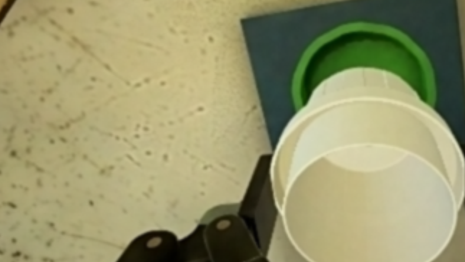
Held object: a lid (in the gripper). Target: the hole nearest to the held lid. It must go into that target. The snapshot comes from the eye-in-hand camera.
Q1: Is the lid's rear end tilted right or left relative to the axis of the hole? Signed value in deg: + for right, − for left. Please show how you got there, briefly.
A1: Leading end at x=363, y=121
50 mm back along its center line: x=367, y=189
If it were straight, that would be at x=365, y=176
The difference has a component of 1.0 px right
At about 2.76 px/mm, that's 1.0 / 2.76 = 0.4 mm
Its rear end leans asin(0.4 / 50) = 0° that way
Final answer: 0
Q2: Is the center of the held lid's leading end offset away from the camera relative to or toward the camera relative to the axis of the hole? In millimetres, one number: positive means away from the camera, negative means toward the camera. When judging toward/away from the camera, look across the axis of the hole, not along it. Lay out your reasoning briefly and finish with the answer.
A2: Leading end at x=363, y=121, hole at x=363, y=93
Gap along the axis ≈ 4.9 mm
Pushed straight in, it lands at x=363, y=118
Its miss has a component of 24.3 px away from the camera
Scale that way ≈ 1.91 px/mm
Offset = 24.3 / 1.91 = 12.7 mm
Final answer: 12.7
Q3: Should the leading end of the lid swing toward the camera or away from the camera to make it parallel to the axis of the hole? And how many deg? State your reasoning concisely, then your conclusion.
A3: Leading end at x=363, y=121
50 mm back along its center line: x=367, y=189
If it were straight, that would be at x=365, y=176
The difference has a component of 13.7 px away from the camera
At about 2.43 px/mm, that's 13.7 / 2.43 = 5.6 mm
Its rear end leans asin(5.6 / 50) = 6° that way, so its leading end points toward the camera
Final answer: Away, 6°
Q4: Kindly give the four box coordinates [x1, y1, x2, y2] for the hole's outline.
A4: [300, 31, 427, 150]
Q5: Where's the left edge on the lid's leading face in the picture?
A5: x=303, y=123
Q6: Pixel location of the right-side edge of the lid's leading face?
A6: x=424, y=120
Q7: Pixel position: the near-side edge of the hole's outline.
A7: x=360, y=30
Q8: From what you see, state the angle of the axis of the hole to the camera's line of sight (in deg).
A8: 19°
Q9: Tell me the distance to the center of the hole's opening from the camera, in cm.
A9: 19.4 cm
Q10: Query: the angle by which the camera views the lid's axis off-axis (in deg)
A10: 29°
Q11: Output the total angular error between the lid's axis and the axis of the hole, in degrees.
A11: 6°
